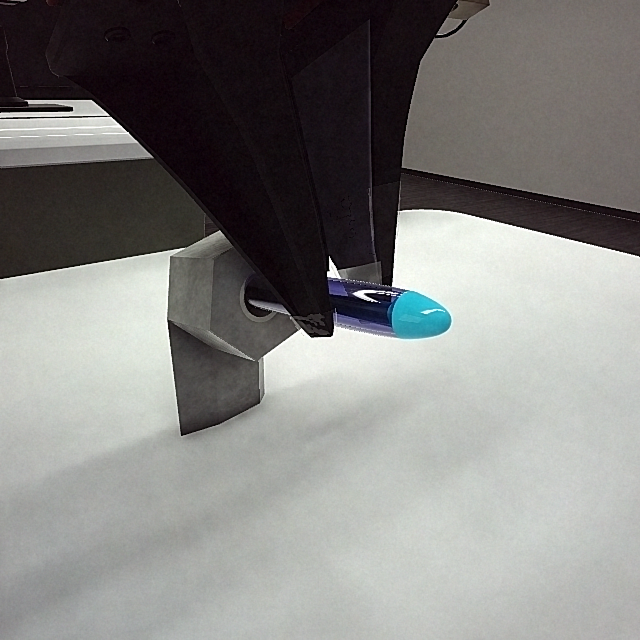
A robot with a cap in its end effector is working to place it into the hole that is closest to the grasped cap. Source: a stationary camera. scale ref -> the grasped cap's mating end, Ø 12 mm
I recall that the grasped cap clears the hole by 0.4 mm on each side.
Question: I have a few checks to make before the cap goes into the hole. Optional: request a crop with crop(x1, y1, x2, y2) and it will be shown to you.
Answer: crop(220, 180, 420, 380)
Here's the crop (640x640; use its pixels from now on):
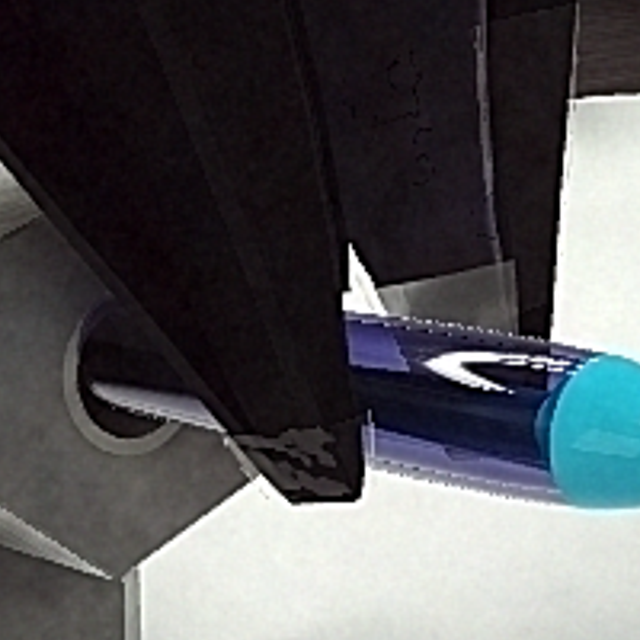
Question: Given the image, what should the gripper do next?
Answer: Move the cap 2.4 mm down in the image and 3.0 mm farther from the camera. Then slide it straight in.
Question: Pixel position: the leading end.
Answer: [131, 346]
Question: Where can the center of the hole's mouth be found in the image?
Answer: [133, 372]
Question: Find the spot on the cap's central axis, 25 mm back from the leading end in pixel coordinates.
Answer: [303, 377]
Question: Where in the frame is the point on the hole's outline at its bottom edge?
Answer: [124, 438]
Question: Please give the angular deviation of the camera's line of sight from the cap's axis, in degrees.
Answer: 34.4
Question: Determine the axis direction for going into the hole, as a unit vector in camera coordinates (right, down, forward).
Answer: [-0.67, -0.12, 0.73]
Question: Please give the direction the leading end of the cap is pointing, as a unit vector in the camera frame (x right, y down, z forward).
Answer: [-0.65, -0.15, 0.75]
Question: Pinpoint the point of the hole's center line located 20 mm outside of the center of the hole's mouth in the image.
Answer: [267, 392]
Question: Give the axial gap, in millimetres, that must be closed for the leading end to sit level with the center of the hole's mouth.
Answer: 3.3 mm
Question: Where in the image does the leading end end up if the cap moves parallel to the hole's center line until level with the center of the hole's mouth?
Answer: [111, 343]
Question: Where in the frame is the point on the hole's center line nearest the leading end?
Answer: [154, 375]
